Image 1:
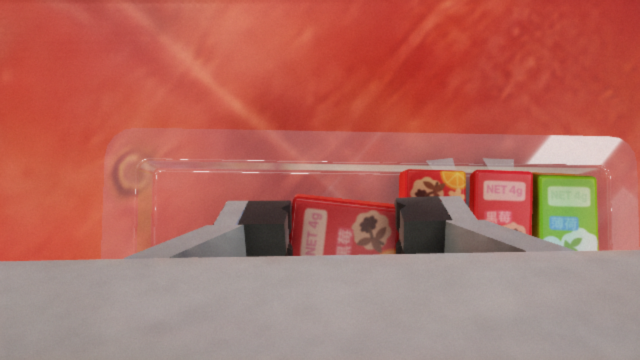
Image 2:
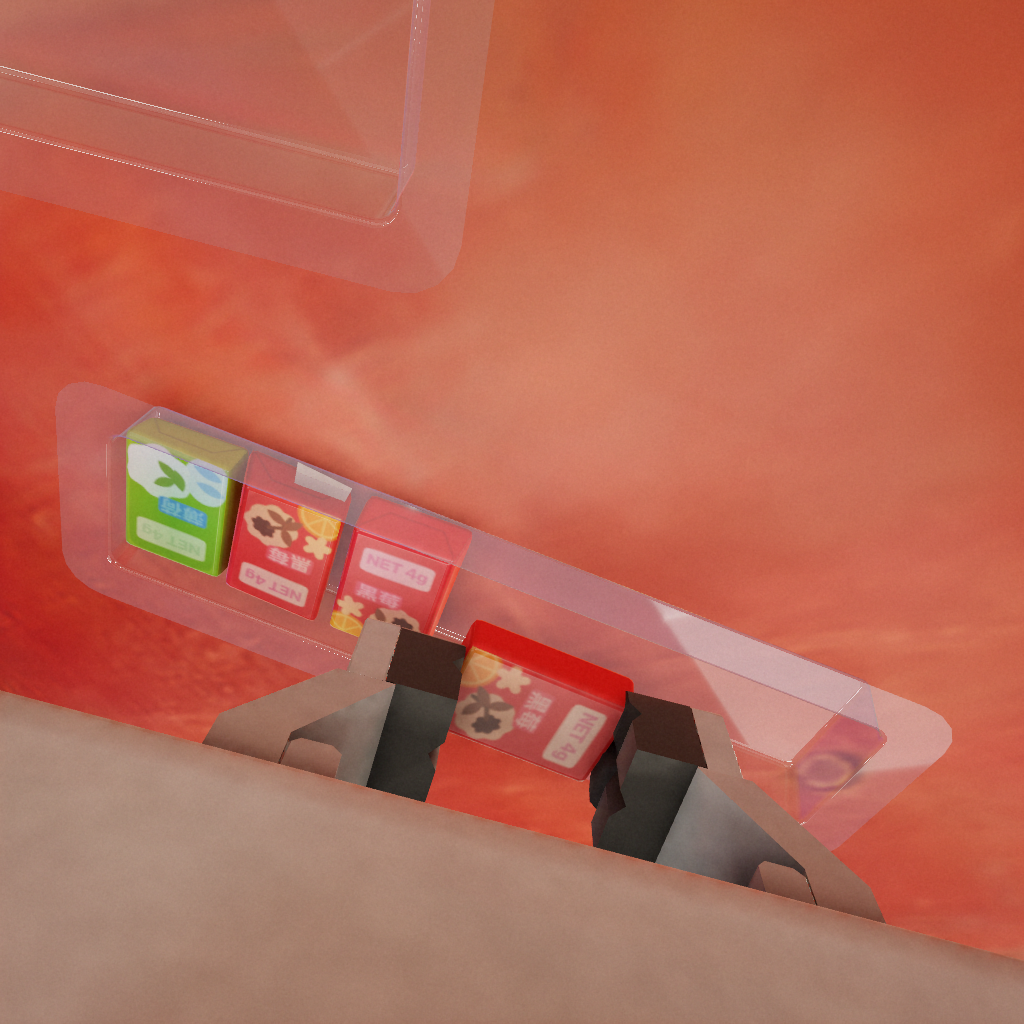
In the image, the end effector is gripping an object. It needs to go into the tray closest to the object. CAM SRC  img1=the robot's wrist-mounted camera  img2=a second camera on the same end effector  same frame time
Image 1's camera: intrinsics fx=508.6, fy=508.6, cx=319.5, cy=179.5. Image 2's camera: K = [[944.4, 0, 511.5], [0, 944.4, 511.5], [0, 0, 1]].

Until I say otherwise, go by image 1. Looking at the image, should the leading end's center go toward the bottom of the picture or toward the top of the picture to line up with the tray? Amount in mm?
Up, 2.7 mm
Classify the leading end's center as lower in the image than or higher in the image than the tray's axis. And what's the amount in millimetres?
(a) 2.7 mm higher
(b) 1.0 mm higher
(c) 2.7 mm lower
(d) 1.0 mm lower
c
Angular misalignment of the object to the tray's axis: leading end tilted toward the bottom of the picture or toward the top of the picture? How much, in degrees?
Up, 11.0°
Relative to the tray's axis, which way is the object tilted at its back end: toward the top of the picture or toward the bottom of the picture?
Down
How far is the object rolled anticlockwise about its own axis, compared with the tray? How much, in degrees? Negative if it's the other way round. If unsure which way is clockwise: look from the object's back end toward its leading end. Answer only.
-5.2
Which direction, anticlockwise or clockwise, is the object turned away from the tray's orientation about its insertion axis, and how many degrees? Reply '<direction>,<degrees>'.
clockwise,5.2
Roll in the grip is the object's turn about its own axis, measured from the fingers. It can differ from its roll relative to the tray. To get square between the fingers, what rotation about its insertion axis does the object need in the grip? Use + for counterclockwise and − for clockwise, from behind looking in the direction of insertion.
7.5°
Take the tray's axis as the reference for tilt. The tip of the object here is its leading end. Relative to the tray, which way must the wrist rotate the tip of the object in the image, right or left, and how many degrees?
Left, 5.3 degrees
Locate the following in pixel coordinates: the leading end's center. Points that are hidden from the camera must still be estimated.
(343,232)
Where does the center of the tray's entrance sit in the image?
(379,220)
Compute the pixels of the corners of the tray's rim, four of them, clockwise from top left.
(138,160), (608,167), (610,277), (134,276)
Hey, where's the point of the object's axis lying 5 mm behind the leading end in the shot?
(344,237)
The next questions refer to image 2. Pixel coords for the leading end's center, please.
(533,685)
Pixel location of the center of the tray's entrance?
(477,644)
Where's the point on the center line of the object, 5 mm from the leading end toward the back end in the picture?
(531,708)
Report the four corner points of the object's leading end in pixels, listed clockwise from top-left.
(475,613), (636,677), (586,751), (433,693)
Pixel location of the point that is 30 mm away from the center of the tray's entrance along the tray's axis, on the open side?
(419,811)
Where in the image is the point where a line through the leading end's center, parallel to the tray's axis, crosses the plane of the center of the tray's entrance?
(541,656)
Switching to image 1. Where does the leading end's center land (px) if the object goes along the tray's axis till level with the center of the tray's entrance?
(341,231)
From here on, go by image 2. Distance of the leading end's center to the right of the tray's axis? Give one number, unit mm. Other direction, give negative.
10.0
